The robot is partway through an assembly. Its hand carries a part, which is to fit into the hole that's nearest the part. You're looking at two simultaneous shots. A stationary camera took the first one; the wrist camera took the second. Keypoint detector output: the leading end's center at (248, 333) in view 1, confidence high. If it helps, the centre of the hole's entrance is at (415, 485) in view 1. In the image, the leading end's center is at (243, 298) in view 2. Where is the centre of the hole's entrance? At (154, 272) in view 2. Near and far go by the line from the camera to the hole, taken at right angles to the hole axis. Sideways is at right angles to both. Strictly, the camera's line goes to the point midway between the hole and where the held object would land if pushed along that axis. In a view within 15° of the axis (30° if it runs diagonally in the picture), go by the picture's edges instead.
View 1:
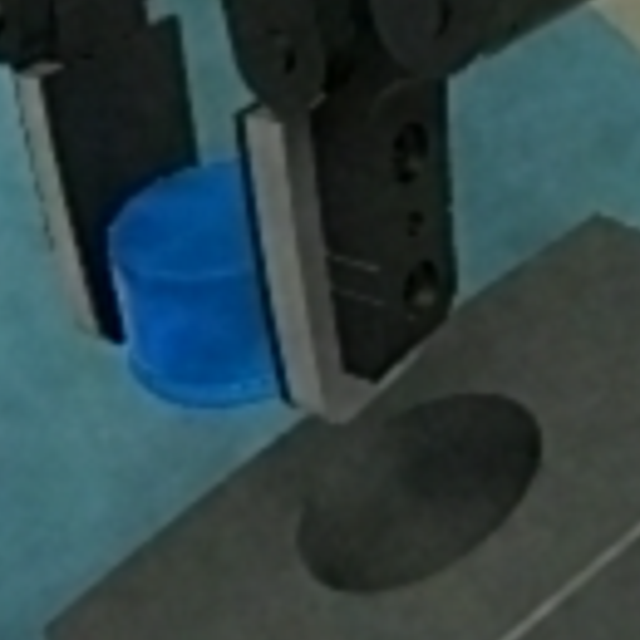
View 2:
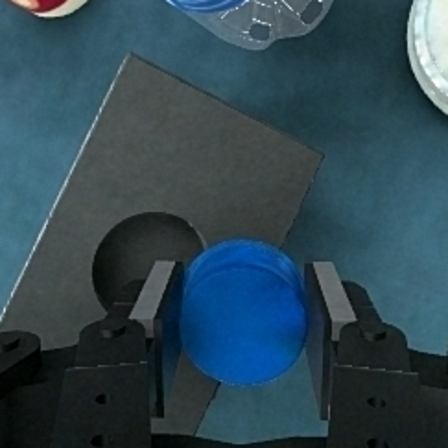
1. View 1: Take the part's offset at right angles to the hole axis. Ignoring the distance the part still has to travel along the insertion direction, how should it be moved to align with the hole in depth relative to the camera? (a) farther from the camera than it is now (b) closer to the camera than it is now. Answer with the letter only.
b
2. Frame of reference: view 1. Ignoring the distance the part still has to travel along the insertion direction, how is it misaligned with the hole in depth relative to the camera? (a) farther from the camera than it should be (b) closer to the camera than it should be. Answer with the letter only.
a
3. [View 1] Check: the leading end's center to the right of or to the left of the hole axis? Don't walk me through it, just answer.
Left
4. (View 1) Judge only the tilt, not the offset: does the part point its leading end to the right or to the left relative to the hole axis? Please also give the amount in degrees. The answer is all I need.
Left, 16.5°
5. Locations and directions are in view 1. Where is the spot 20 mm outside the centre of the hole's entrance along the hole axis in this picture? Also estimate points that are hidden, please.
(341, 355)
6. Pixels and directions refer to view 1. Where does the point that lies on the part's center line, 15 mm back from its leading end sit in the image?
(228, 225)
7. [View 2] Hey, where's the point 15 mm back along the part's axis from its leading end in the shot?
(243, 324)
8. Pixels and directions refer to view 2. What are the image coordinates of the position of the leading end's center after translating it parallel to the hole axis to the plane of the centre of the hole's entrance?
(224, 280)
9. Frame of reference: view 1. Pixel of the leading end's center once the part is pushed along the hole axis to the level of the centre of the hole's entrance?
(320, 455)
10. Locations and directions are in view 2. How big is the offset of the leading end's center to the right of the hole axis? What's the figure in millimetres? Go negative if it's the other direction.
+21
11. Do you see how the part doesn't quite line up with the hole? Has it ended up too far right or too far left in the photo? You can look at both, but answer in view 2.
It's ended up too far right.
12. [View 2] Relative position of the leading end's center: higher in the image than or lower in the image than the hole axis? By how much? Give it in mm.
Lower, 4 mm
